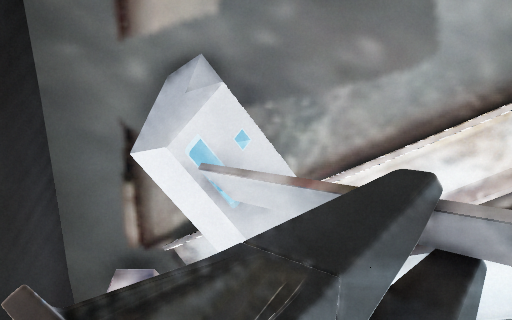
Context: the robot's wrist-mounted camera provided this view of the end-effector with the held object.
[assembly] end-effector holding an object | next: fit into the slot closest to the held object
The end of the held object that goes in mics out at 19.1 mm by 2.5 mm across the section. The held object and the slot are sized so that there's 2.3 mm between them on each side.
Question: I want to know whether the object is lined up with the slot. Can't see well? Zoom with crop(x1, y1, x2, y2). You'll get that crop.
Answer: crop(150, 30, 410, 290)
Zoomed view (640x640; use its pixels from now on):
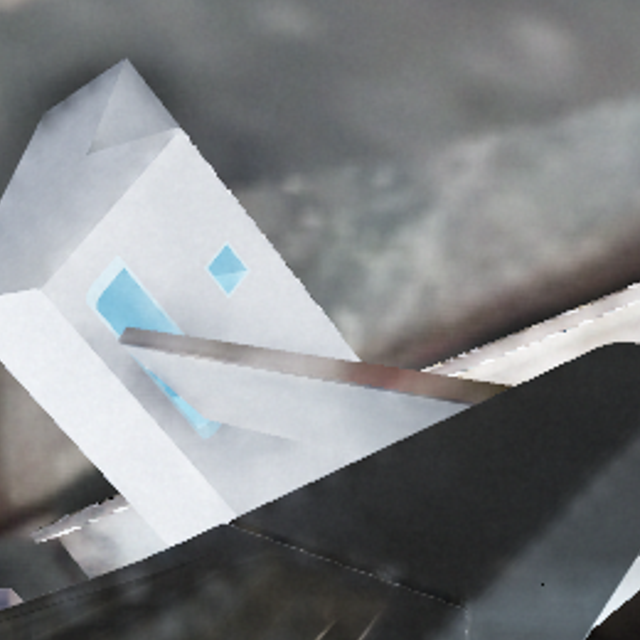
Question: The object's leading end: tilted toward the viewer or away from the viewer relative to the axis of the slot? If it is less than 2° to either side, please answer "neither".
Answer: away
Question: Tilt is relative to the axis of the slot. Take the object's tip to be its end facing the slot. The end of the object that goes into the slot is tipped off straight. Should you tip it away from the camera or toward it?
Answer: toward
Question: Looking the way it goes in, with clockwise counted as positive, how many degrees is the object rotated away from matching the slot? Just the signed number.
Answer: -11
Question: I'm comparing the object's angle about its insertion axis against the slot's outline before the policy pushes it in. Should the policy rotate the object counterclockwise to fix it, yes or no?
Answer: No.
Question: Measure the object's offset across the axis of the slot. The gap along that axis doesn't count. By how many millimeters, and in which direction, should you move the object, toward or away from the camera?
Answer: 1.1 mm away from the camera
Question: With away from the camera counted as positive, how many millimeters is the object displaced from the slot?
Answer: -1.1 mm
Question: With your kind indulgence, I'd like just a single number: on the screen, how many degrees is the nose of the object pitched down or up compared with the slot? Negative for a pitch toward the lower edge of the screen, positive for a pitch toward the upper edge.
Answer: +9°
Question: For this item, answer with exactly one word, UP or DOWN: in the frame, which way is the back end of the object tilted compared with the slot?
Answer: DOWN
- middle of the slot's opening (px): (163, 350)
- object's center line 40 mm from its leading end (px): (360, 415)
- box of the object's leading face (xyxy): [115, 326, 213, 417]
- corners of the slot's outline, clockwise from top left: (123, 267), (229, 393), (201, 431), (92, 304)
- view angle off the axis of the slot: 35°
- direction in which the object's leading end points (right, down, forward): [-0.59, -0.08, 0.80]
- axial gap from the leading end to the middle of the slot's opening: 1.1 mm
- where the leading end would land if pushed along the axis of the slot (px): (158, 374)
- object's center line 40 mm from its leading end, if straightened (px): (373, 355)
